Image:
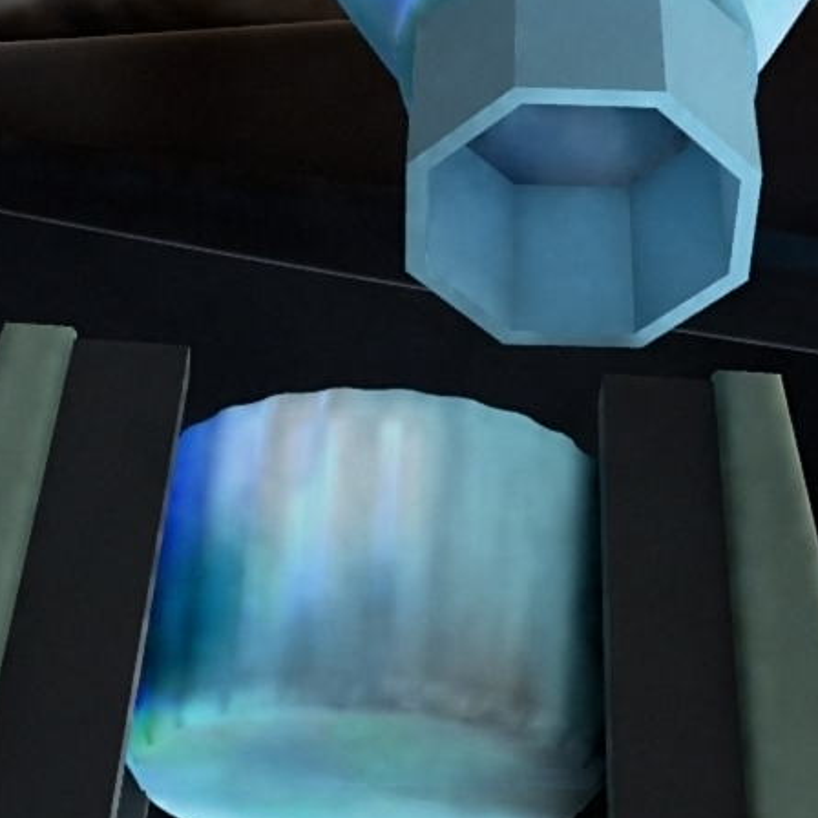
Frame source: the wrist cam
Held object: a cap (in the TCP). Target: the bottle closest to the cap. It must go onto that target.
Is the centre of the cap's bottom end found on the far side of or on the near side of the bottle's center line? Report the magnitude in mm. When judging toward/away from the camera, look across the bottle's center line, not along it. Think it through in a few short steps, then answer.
Leading end at [384, 496], bottle at [580, 223]
Gap along the axis ≈ 15.3 mm
Pushed straight on, it lands at [396, 334]
Its miss has a component of 115.3 px to the far side
Scale that way ≈ 9.93 px/mm
Offset = 115.3 / 9.93 = 11.6 mm
So: far side, 11.6 mm
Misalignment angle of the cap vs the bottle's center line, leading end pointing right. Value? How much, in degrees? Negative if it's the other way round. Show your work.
Leading end at [384, 496]
10 mm back along its center line: [374, 637]
If it were straight, that would be at [375, 617]
The difference has a component of 2.5 px left
At about 15.39 px/mm, that's 2.5 / 15.39 = 0.2 mm
Its rear end leans asin(0.2 / 10) = 1° that way, so its leading end points right
So: 1
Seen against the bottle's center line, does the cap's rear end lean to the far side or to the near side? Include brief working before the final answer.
Leading end at [384, 496]
10 mm back along its center line: [374, 637]
If it were straight, that would be at [375, 617]
The difference has a component of 24.4 px to the far side
At about 9.58 px/mm, that's 24.4 / 9.58 = 2.5 mm
Its rear end leans asin(2.5 / 10) = 14° that way, so its leading end points to the near side
So: far side
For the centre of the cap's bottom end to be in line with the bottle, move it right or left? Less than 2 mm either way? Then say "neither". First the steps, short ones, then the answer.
Leading end at [384, 496], bottle at [580, 223]
Gap along the axis ≈ 15.3 mm
Pushed straight on, it lands at [396, 334]
Its miss has a component of 180.1 px left
Scale that way ≈ 13.84 px/mm
Offset = 180.1 / 13.84 = 13.0 mm
So: right
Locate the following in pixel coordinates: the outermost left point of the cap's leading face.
[150, 488]
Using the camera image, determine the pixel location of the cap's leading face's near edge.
[378, 385]
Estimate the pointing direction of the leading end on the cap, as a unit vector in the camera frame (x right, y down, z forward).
[0.01, -0.79, 0.62]
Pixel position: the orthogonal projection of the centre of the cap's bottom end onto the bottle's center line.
[583, 383]
